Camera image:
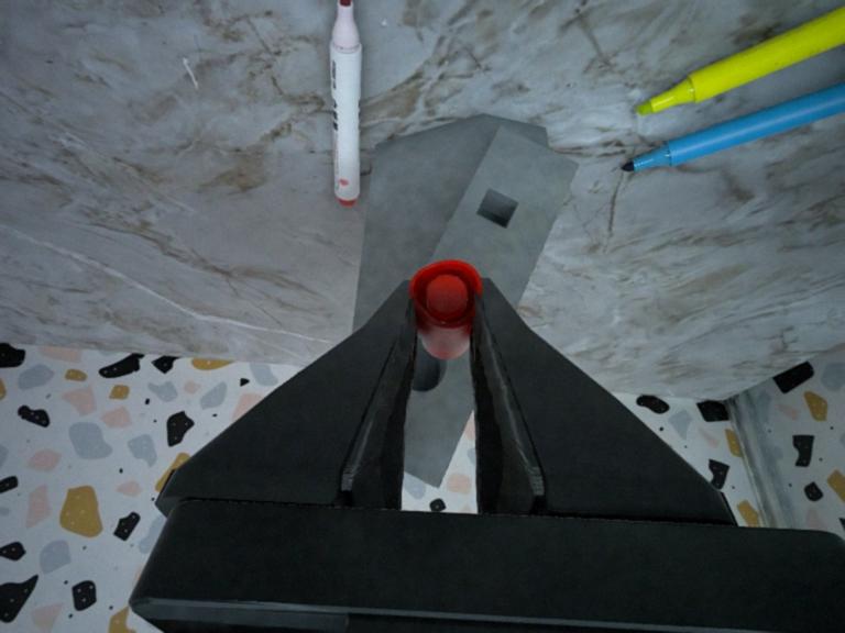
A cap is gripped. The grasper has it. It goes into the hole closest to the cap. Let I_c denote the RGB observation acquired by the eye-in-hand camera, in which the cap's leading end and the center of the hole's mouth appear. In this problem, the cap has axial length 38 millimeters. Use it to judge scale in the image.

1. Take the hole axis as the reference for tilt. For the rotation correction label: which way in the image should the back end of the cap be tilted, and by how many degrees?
Right, 10°
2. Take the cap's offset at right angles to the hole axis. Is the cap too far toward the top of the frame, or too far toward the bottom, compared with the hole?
Too far toward the top
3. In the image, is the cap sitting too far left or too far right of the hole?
Right
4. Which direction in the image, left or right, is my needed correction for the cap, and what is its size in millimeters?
Left, 3.2 mm
